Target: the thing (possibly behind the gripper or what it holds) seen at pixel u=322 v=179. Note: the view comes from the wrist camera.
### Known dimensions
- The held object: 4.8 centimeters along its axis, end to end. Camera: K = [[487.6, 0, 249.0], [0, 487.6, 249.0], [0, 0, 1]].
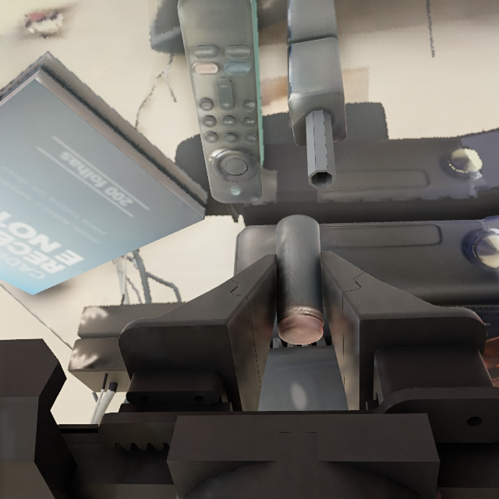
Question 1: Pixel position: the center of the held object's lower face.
[297, 228]
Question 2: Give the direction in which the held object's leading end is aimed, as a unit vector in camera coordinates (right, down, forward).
[0.04, -0.81, 0.59]
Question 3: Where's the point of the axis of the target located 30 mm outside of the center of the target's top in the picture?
[325, 233]
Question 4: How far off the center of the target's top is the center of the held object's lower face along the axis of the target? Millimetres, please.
31.6 mm
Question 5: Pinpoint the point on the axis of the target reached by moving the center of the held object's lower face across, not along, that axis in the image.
[325, 236]
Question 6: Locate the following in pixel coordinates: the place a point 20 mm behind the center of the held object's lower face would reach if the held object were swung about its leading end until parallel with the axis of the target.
[298, 270]
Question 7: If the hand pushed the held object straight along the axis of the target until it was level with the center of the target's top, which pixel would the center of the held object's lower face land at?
[296, 171]
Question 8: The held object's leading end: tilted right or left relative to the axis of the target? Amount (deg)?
0°
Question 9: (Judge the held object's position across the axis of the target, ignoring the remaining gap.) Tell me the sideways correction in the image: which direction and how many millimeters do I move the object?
Right, 11.0 mm
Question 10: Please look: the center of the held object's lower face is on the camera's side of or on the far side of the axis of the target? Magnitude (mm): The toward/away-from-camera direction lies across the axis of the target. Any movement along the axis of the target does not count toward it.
6.0 mm to the camera's side
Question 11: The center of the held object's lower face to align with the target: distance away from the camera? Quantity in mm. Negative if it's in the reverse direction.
6.0
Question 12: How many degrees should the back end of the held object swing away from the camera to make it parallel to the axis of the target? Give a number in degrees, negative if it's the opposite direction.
1
